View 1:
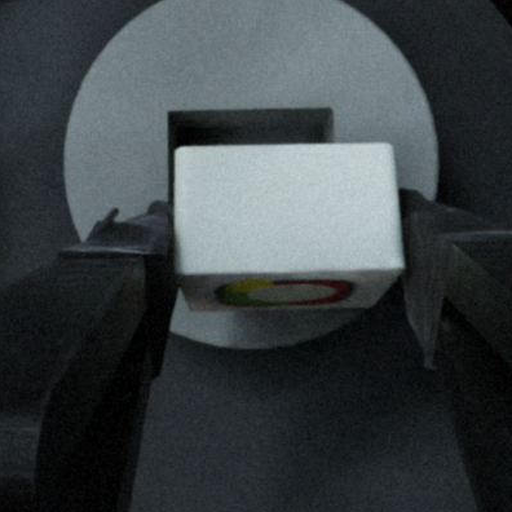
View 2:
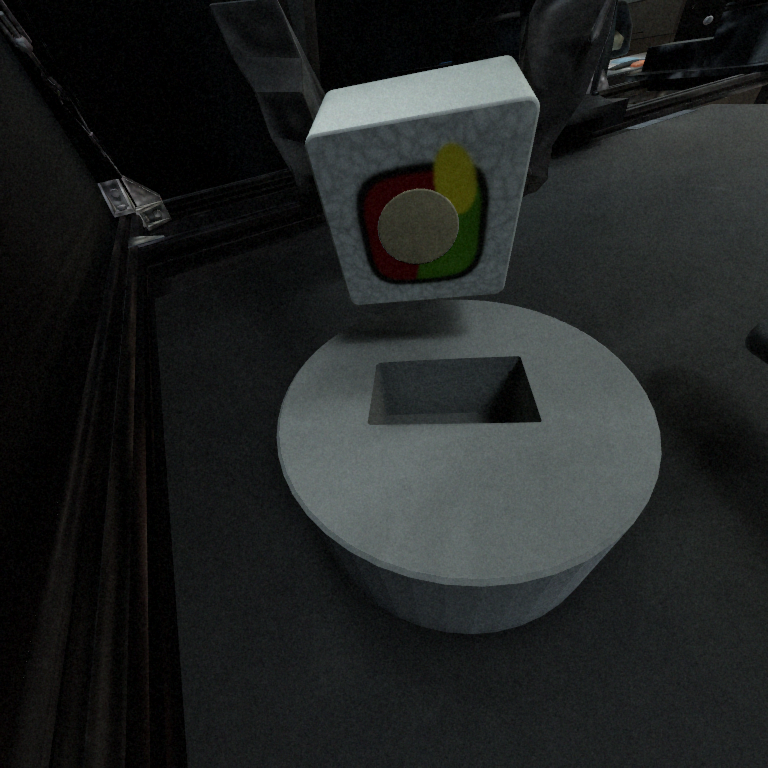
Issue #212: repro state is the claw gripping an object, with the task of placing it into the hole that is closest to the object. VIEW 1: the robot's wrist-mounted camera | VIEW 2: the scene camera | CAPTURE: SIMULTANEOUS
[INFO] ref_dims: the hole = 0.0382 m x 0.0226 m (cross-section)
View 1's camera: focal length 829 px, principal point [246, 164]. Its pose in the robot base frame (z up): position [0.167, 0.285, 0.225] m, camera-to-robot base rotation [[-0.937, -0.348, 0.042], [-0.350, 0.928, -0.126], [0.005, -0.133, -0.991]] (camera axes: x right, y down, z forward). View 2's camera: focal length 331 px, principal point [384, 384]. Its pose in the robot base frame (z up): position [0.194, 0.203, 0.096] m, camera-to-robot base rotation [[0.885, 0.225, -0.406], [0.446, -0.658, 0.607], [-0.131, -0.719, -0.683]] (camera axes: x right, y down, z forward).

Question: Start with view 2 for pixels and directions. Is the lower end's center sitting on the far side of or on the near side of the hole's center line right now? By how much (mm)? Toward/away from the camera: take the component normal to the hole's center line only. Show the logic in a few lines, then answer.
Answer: Lower end at [424, 273], hole at [448, 388]
Gap along the axis ≈ 18.9 mm
Pushed straight in, it lands at [427, 333]
Its miss has a component of 55.2 px to the far side
Scale that way ≈ 2.33 px/mm
Offset = 55.2 / 2.33 = 23.7 mm
=> Far side, 23.7 mm
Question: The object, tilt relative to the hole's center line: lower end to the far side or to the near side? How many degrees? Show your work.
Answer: If it were straight, the object would be seen about 64° from end-on
It's seen about 52° from end-on
Its top leans 64 - 52 = 12° to the near side, so its lower end points to the far side
=> Far side, 12 degrees
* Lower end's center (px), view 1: [280, 259]
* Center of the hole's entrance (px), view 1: [251, 157]
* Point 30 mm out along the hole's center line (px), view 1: [253, 135]
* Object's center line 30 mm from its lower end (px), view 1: [288, 218]
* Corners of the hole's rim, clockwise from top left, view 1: [167, 110], [333, 107], [336, 204], [168, 208]
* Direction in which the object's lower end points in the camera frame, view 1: [-0.01, 0.34, 0.94]
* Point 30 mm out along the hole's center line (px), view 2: [448, 273]
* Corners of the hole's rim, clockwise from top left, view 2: [376, 362], [520, 355], [542, 422], [367, 425]
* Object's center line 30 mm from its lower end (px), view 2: [415, 141]
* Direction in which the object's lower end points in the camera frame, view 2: [0.15, 0.56, 0.82]
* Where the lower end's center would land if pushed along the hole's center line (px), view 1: [276, 260]
